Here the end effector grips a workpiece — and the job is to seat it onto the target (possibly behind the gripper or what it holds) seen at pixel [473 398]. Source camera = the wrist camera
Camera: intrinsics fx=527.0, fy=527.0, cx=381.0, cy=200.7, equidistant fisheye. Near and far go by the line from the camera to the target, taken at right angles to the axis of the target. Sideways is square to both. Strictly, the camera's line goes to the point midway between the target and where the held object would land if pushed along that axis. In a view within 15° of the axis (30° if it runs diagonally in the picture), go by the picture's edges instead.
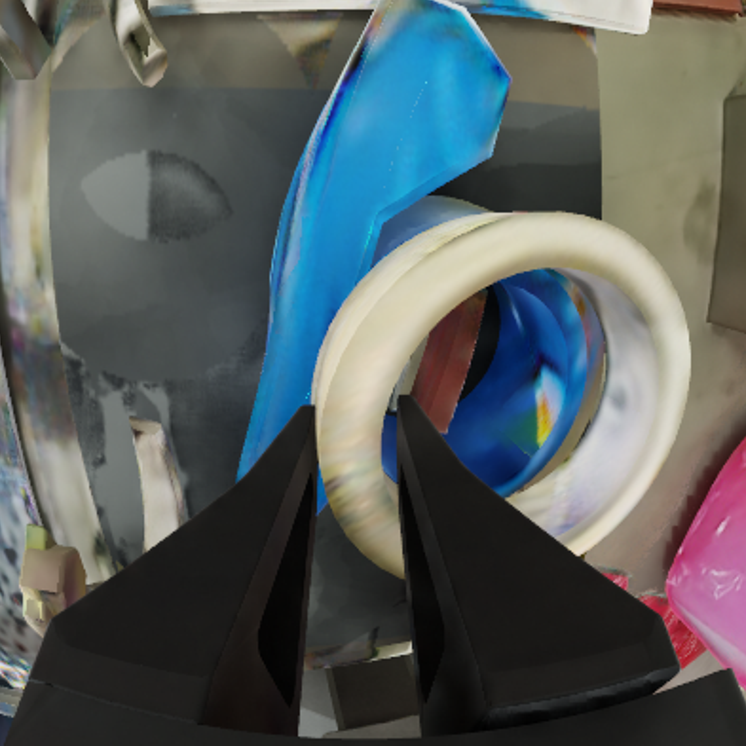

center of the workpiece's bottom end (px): (497, 391)
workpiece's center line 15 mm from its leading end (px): (525, 410)
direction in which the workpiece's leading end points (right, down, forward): [-0.26, 0.01, 0.96]
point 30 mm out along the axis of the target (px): (517, 444)
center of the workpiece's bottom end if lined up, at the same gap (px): (495, 421)

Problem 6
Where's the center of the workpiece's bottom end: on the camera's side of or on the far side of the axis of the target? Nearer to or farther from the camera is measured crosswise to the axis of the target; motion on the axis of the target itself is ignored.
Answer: camera's side

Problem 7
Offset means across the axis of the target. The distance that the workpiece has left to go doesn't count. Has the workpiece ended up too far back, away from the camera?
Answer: No

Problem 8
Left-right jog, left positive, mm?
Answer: 6 mm

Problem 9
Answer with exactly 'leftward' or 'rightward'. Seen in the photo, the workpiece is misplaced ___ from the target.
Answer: rightward
